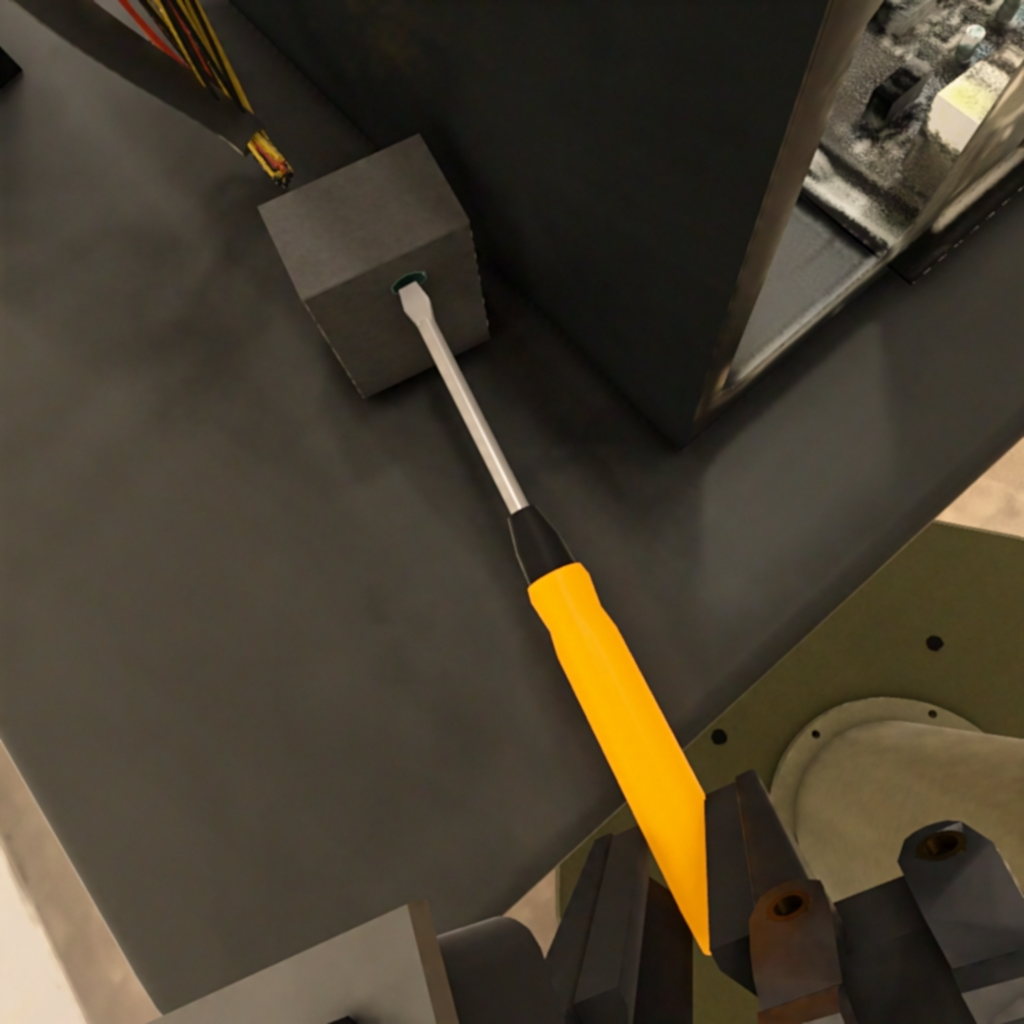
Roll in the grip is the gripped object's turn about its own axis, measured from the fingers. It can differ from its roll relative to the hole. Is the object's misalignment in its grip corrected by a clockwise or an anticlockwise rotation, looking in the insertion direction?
Anticlockwise
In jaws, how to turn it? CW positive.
-11°
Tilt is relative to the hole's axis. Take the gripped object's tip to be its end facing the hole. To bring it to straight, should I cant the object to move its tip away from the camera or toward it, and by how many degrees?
Tip toward the camera, 2°
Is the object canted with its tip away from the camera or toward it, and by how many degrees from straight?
Tip away from the camera, 2°
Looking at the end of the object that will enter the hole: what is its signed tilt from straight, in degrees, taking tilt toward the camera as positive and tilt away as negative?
-2°
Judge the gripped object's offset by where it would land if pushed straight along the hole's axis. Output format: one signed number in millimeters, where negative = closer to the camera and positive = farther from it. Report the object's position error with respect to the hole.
-1.6
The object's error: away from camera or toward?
Toward the camera.
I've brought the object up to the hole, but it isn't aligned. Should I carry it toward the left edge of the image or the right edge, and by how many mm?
The right edge, 0.9 mm
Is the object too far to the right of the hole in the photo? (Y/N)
N
